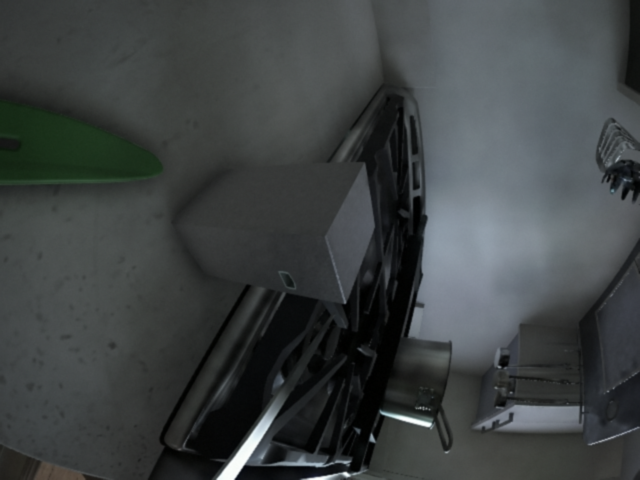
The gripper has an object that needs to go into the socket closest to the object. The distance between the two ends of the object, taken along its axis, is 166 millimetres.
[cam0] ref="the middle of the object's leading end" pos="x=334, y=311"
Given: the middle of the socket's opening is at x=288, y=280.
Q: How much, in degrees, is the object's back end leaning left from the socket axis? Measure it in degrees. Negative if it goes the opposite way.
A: 7
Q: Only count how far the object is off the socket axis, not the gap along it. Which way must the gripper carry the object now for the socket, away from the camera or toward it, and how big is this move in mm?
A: Away from the camera, 17.1 mm.
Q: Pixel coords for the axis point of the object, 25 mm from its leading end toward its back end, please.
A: x=294, y=378
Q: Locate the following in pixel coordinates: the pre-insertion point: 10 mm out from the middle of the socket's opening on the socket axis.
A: x=276, y=300
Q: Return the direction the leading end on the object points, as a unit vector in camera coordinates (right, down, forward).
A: [0.47, -0.62, 0.63]
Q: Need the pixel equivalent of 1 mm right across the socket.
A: 2.5
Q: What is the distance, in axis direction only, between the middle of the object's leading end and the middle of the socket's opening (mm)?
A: 12.4
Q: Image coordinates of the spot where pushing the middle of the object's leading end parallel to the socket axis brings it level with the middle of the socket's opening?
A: x=347, y=282
